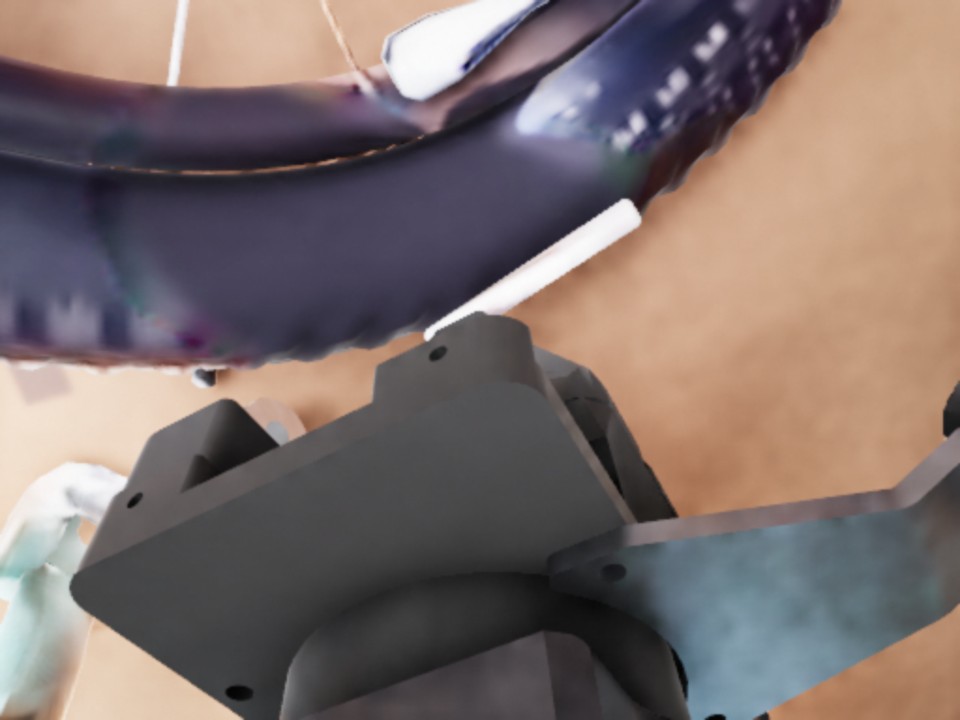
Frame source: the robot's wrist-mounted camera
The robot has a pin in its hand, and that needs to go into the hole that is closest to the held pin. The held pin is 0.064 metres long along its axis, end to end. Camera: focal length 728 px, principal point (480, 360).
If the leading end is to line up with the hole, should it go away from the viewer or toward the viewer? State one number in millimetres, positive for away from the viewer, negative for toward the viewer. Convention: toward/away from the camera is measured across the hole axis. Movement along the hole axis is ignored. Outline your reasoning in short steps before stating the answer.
Leading end at (431, 342), hole at (277, 434)
Gap along the axis ≈ 65.7 mm
Pushed straight in, it lands at (271, 438)
Its miss has a component of 6.8 px toward the viewer
Scale that way ≈ 2.25 px/mm
Offset = 6.8 / 2.25 = 3.0 mm
So: 3.0

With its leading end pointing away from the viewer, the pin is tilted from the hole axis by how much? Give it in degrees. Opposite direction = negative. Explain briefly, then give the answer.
Leading end at (431, 342)
50 mm back along its center line: (586, 241)
If it were straight, that would be at (587, 249)
The difference has a component of 3.5 px away from the viewer
At about 1.03 px/mm, that's 3.5 / 1.03 = 3.4 mm
Its tail end leans asin(3.4 / 50) = 4° that way, so its leading end points toward the viewer
So: -4

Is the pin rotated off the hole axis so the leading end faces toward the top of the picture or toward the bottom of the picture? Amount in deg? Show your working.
Leading end at (431, 342)
50 mm back along its center line: (586, 241)
If it were straight, that would be at (587, 249)
The difference has a component of 7.1 px toward the top of the picture
At about 4.11 px/mm, that's 7.1 / 4.11 = 1.7 mm
Its tail end leans asin(1.7 / 50) = 2° that way, so its leading end points toward the bottom of the picture
So: Down, 2°
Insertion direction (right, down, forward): [-0.78, 0.44, 0.44]
